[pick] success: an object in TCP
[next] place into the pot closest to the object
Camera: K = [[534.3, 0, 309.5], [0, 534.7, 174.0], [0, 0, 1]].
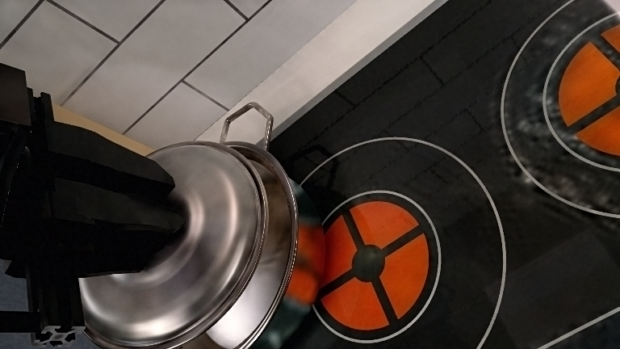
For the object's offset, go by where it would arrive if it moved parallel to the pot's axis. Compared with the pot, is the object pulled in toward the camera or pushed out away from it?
Pushed out
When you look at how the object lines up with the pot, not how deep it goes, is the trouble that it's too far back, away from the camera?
Yes
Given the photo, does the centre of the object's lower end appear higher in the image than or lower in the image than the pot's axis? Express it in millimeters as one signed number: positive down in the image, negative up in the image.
0.2
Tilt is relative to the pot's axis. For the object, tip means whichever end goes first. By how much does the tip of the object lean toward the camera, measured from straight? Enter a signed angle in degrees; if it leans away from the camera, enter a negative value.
-11°
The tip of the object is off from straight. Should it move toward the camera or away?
toward
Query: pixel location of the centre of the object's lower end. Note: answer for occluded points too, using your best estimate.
[164, 239]
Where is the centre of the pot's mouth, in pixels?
[201, 250]
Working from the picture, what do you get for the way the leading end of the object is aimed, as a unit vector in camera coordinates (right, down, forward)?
[0.35, 0.49, 0.80]
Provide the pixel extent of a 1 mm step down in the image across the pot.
2.4
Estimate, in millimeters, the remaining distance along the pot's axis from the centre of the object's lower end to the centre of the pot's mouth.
19.2 mm
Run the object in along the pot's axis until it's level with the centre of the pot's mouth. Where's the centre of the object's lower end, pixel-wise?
[200, 250]
